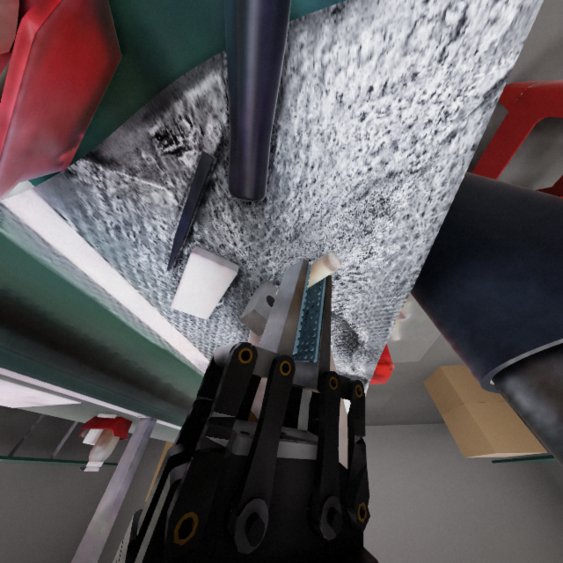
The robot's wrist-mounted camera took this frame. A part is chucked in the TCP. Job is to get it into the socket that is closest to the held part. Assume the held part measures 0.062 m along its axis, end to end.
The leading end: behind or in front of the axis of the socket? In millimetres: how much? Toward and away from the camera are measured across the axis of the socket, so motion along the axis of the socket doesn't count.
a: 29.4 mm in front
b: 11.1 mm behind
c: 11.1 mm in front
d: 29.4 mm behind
c

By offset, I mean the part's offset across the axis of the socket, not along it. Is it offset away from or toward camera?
Toward

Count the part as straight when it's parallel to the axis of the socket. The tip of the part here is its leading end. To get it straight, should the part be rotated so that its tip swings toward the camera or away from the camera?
Toward the camera

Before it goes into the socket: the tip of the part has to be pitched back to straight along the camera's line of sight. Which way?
Toward the lens

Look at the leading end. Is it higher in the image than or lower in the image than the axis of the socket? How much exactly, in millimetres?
lower, 1.0 mm
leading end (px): (281, 296)
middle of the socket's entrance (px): (271, 301)
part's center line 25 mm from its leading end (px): (299, 284)
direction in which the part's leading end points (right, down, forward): [-0.56, 0.44, 0.70]
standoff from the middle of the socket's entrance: 19.3 mm
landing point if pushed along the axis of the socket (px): (266, 306)
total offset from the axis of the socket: 11.2 mm
